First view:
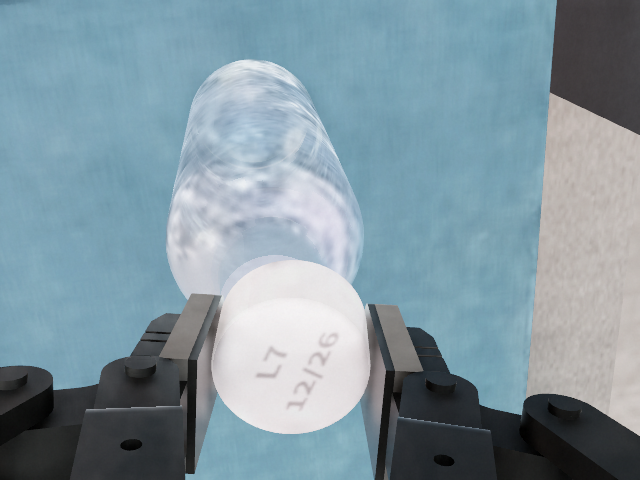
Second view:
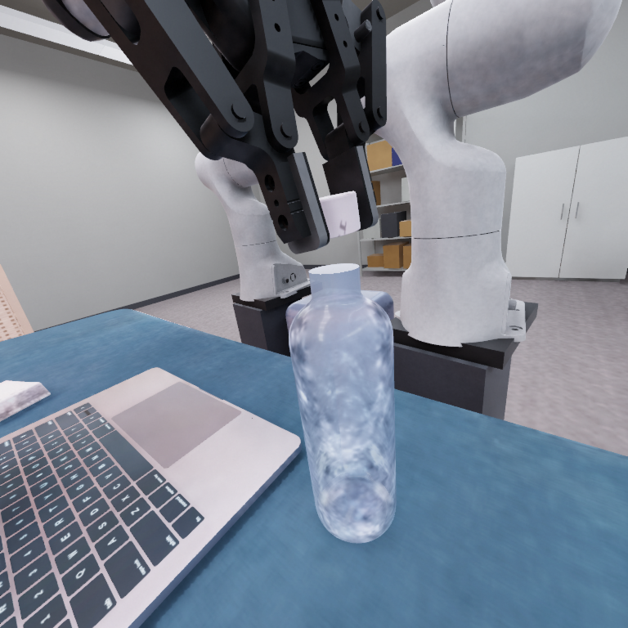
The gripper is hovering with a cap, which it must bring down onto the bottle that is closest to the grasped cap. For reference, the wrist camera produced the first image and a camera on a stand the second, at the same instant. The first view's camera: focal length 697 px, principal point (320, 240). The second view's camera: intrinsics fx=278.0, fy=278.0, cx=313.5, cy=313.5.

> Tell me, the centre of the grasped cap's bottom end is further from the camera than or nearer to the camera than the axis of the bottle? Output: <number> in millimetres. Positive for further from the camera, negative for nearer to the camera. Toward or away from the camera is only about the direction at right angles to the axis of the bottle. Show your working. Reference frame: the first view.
The first view: leading end at (293, 325), bottle at (273, 303)
The second view: leading end at (329, 233), bottle at (333, 268)
Let g be the gap along the axis, d the offset away from the first view's camera, and s the offset to the right in the first view
s ≈ 3.7 mm
In the first view it looks 5.4 mm out along the axis: 0.48 g + 0.88 d - 0.02 s = 5.4
In the second view it looks 17.6 mm out along the axis: 0.98 g - 0.09 d + 0.15 s = 17.6
Solving: g = 17.1 mm, d = -3.1 mm
=> -3.1

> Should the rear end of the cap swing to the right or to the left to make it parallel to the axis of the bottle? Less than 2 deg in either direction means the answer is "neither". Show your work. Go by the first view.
Leading end at (293, 325)
10 mm back along its center line: (292, 350)
If it were straight, that would be at (297, 350)
The difference has a component of 5.2 px to the left
At about 4.85 px/mm, that's 5.2 / 4.85 = 1.1 mm
Its rear end leans asin(1.1 / 10) = 6° that way, so its leading end points to the right
=> Right

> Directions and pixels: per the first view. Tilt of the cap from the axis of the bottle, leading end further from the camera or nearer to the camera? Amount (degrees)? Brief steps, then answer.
If it were straight, the cap would be seen about 31° from end-on
It's seen about 30° from end-on
Its rear end leans 31 - 30 = 1° nearer to the camera, so its leading end points further from the camera
=> Further, 1 deg
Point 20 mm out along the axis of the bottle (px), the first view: (279, 347)
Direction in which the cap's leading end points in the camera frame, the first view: [-0.02, -0.39, 0.92]
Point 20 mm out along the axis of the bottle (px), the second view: (329, 228)
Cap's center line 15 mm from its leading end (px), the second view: (323, 202)
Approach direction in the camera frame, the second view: [0.12, 0.94, 0.32]
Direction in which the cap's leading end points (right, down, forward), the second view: [0.20, 0.90, 0.39]
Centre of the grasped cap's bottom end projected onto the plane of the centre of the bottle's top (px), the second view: (332, 267)
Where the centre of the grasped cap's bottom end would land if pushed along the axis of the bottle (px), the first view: (286, 290)

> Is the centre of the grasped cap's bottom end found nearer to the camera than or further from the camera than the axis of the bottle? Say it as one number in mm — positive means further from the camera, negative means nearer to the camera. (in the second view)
4.8
